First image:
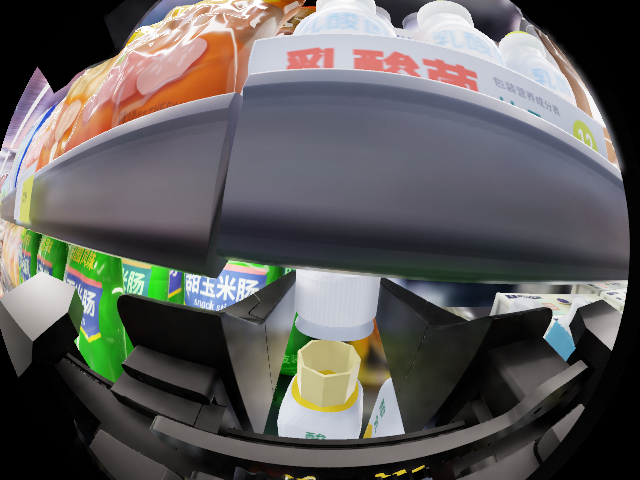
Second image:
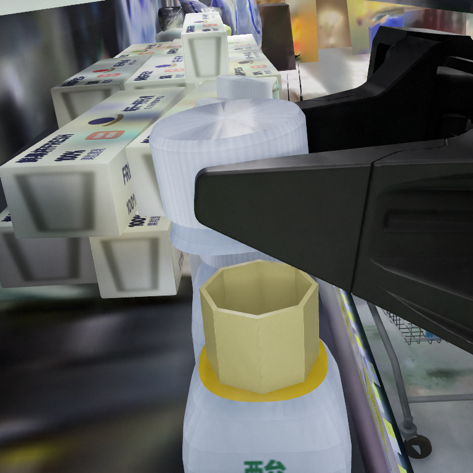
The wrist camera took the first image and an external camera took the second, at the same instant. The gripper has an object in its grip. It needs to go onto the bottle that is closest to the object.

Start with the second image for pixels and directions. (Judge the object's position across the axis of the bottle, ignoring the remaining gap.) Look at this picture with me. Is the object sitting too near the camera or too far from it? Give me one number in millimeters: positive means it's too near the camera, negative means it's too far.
-1.0 mm
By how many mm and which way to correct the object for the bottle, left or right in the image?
3.4 mm right
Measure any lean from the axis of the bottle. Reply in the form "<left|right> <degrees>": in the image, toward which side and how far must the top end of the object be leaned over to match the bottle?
right 4.0
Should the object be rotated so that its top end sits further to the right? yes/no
yes
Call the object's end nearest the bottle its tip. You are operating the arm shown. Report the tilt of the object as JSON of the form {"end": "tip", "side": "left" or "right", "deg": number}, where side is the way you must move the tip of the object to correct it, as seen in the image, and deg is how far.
{"end": "tip", "side": "left", "deg": 4.0}
